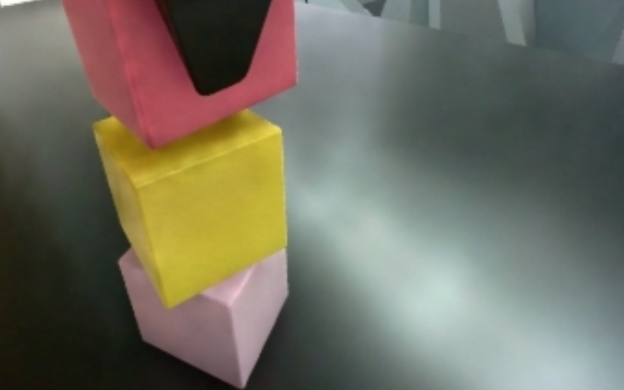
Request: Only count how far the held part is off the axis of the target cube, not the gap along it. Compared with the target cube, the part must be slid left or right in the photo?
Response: Left

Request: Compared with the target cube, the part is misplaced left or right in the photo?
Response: Right

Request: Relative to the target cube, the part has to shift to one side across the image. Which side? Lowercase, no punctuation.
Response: left

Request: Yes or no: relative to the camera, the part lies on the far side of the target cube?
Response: Yes

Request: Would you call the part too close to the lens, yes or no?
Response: No

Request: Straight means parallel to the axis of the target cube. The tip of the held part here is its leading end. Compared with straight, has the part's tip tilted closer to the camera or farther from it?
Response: Farther from the camera.

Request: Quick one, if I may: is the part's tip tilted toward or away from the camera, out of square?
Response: Away

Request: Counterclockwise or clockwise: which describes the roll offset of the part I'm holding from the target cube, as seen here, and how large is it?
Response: Counterclockwise, 4°.

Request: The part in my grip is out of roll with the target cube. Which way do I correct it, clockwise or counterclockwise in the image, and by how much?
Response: Clockwise, by 4°.

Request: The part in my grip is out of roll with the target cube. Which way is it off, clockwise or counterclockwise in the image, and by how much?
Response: Counterclockwise, by 4°.
